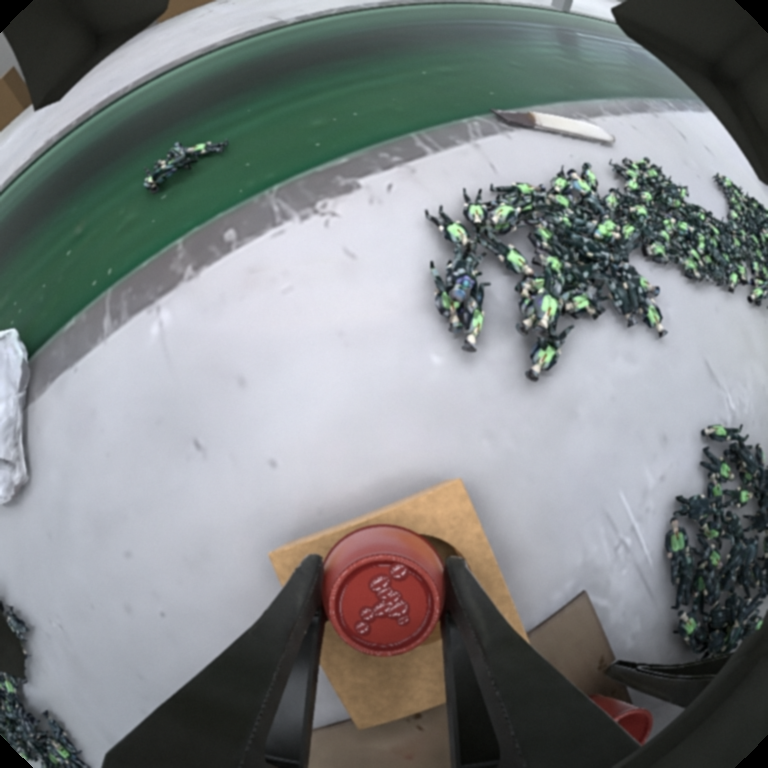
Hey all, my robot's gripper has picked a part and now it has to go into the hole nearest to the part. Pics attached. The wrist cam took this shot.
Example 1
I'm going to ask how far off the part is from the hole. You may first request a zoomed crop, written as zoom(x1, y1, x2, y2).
zoom(260, 420, 550, 710)
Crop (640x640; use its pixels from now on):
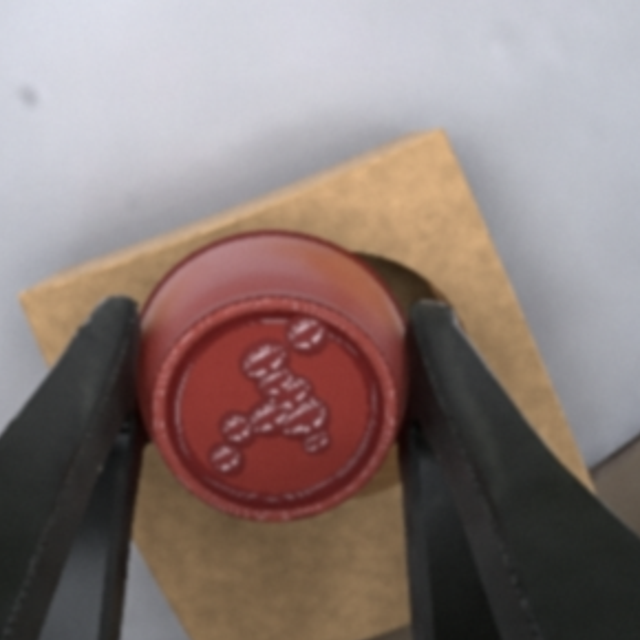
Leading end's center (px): (271, 364)

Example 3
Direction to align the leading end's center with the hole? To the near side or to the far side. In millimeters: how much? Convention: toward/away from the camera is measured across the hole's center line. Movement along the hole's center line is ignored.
Far side, 6 mm
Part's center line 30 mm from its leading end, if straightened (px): (274, 440)

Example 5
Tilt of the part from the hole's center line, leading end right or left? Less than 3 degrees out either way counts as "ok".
ok
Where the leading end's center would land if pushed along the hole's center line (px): (271, 354)
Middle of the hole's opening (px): (337, 381)

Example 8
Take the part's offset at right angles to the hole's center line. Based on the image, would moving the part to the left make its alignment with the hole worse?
Yes

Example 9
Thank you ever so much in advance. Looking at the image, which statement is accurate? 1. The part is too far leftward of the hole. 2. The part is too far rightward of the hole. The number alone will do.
1

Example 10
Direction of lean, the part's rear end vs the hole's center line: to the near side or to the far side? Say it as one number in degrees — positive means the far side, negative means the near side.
-6.4

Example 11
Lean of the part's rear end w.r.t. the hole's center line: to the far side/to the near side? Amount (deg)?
Near side, 6.4 degrees
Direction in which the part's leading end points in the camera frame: [-0.01, 0.39, 0.92]
